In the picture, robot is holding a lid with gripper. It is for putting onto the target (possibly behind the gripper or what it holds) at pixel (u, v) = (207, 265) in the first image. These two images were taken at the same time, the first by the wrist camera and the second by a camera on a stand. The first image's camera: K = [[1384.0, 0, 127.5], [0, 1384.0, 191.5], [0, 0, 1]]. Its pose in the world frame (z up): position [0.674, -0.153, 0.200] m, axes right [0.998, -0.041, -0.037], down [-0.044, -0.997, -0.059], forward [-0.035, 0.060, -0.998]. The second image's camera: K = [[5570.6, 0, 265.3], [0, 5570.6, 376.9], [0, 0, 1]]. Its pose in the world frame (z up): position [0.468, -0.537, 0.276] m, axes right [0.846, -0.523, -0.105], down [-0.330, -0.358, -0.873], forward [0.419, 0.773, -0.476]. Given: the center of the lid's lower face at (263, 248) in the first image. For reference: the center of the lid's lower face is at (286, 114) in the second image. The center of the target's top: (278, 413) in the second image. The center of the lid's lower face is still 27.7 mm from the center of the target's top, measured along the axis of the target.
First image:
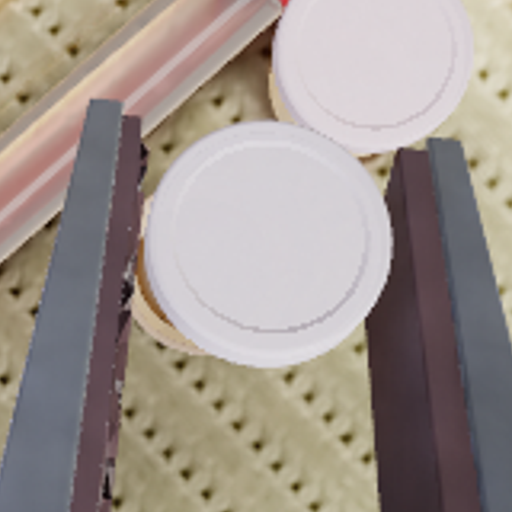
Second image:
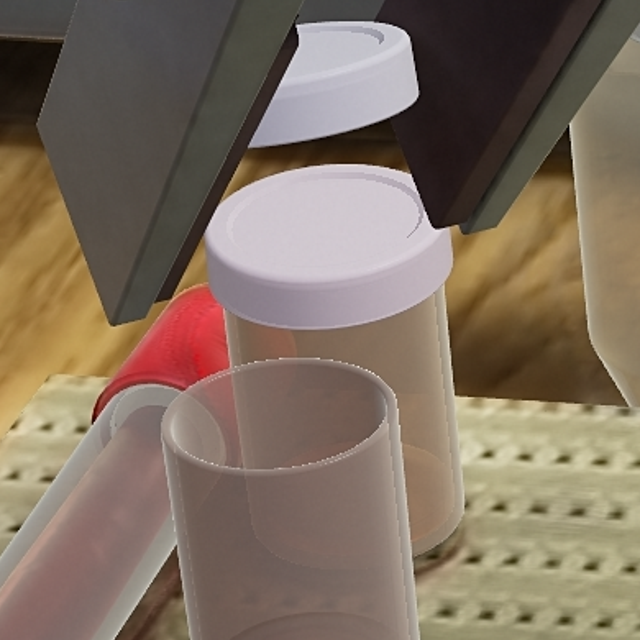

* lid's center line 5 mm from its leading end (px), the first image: (269, 236)
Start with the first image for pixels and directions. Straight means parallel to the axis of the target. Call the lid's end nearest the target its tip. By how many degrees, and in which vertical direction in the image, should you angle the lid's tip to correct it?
13° up
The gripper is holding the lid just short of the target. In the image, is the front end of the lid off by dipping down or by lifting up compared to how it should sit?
down
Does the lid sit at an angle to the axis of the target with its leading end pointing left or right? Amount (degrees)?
4° left
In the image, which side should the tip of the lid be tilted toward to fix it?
Right
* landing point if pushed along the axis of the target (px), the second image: (318, 390)
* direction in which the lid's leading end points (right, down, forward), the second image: [0.15, 0.95, 0.26]
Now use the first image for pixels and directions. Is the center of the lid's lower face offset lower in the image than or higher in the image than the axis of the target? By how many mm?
1 mm higher
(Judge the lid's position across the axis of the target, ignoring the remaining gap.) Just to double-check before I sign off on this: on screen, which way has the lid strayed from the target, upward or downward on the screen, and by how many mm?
Upward, 1 mm
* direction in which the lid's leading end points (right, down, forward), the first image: [-0.03, 0.28, 0.96]
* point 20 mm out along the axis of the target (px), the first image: (211, 263)
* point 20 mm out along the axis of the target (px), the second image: (255, 215)
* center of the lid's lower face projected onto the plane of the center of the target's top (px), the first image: (249, 253)
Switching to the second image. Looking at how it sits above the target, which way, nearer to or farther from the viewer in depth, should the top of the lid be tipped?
Toward the viewer
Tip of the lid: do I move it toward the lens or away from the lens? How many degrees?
Away from the lens, 13°
